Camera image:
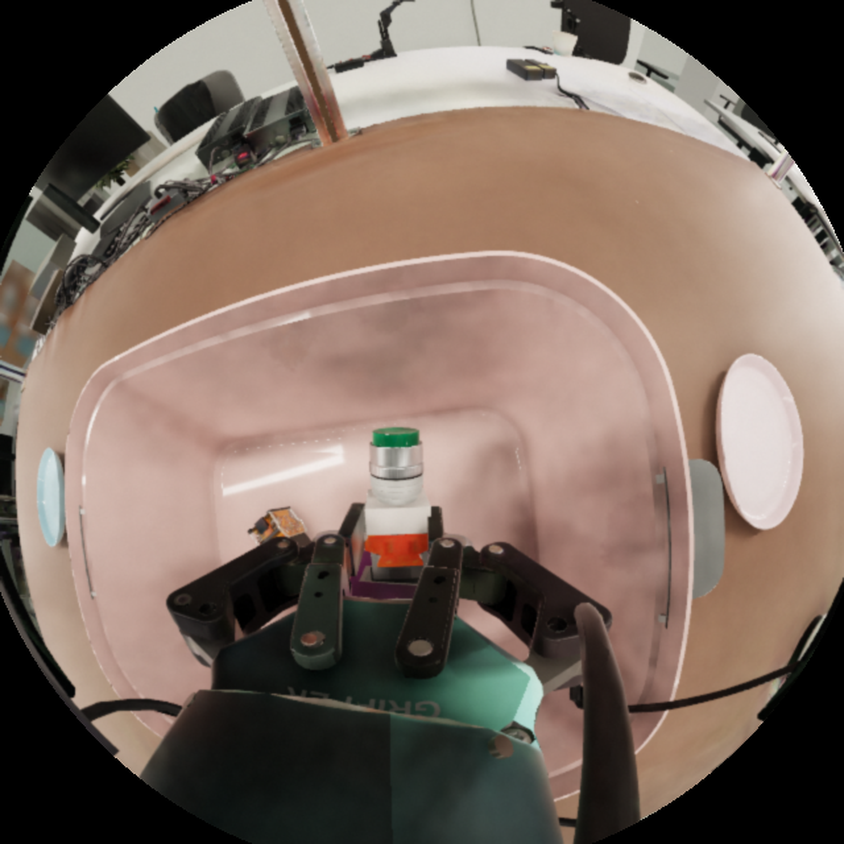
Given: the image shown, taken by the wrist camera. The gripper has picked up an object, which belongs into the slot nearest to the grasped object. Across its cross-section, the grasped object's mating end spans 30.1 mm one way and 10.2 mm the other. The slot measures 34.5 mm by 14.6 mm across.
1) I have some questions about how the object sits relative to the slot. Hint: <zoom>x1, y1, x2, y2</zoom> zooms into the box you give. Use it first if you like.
<zoom>270, 390, 510, 630</zoom>
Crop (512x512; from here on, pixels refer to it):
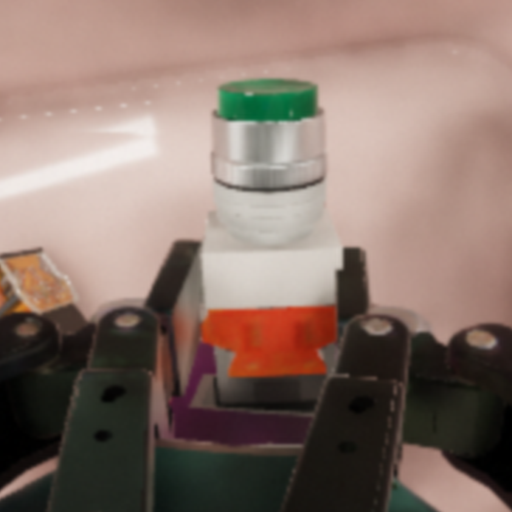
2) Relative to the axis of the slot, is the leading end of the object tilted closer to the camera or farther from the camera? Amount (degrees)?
1.3° farther
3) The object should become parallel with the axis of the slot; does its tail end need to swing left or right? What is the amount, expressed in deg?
0.1° right
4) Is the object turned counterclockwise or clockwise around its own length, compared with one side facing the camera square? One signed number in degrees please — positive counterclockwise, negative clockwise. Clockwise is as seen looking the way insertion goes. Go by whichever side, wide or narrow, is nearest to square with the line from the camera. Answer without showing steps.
1.4
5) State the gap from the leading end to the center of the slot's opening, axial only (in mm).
1.1
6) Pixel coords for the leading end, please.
[276, 391]
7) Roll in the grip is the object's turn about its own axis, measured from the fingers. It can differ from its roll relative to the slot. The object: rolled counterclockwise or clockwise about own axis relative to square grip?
counterclockwise
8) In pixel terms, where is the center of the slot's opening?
[270, 395]
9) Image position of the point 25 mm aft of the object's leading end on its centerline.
[273, 311]
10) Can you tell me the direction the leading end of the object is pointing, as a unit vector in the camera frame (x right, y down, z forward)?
[0.00, 0.99, 0.13]
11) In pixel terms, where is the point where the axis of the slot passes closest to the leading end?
[270, 391]
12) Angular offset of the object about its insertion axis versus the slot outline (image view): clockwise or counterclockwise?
counterclockwise
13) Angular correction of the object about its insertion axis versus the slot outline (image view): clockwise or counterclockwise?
clockwise
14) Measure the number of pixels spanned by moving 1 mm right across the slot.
3.8
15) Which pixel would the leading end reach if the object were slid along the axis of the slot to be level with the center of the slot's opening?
[276, 394]
